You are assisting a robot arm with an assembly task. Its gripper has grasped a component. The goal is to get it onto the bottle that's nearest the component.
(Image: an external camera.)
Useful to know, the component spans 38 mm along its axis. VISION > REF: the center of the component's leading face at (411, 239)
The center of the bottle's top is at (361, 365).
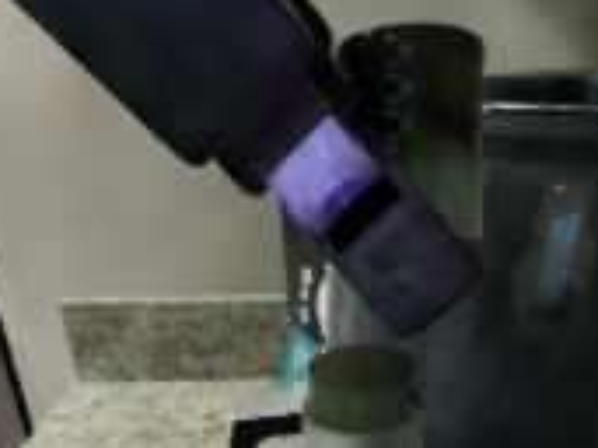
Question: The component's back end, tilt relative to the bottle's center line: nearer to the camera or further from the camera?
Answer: Further

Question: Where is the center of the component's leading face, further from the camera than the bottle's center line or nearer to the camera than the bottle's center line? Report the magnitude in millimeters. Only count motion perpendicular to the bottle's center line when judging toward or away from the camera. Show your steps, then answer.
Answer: Lower end at (411, 239), bottle at (361, 365)
Gap along the axis ≈ 31.5 mm
Pushed straight on, it lands at (408, 370)
Its miss has a component of 4.2 px nearer to the camera
Scale that way ≈ 1.73 px/mm
Offset = 4.2 / 1.73 = 2.4 mm
=> Nearer, 2.4 mm

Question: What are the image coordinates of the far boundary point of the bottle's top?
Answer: (363, 344)

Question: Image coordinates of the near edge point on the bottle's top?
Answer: (359, 391)

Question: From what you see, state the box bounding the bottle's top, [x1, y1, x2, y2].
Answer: [305, 344, 417, 391]

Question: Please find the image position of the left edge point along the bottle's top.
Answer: (306, 365)

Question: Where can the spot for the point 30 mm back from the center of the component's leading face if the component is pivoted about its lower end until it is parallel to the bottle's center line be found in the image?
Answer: (414, 85)
